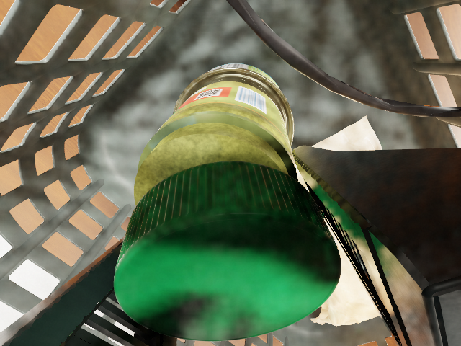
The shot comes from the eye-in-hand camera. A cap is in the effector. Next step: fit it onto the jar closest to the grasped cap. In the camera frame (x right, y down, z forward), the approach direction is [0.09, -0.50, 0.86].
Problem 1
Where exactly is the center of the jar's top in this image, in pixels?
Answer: (211, 209)
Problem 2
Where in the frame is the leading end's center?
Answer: (226, 238)
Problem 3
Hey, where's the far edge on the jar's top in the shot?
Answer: (203, 262)
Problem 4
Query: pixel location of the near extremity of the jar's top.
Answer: (224, 134)
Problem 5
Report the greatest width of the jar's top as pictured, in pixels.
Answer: 162
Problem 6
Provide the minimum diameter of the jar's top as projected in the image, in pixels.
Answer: 128
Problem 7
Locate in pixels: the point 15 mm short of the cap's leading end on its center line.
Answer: (229, 277)
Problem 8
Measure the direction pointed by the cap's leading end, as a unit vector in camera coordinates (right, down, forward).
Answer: [-0.09, -0.58, 0.81]
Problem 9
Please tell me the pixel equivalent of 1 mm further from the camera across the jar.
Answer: 2.1
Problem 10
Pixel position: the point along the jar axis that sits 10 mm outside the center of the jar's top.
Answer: (207, 228)
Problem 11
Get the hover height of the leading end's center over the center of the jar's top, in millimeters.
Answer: 7
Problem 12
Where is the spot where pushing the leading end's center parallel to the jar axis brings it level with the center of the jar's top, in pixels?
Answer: (228, 225)
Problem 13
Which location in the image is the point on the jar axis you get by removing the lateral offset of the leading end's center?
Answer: (208, 222)
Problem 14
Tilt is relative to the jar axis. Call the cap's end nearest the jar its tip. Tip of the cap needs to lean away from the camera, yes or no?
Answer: Yes
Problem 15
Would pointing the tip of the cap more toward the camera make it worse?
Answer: Yes
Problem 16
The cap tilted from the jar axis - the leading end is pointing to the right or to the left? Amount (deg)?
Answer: 11° left
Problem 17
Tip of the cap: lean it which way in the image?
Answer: Right
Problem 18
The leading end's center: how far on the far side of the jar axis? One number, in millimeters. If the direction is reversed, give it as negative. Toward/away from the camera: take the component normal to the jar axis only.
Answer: 6
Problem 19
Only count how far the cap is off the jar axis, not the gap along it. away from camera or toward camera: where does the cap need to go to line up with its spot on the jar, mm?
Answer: toward camera, 6 mm
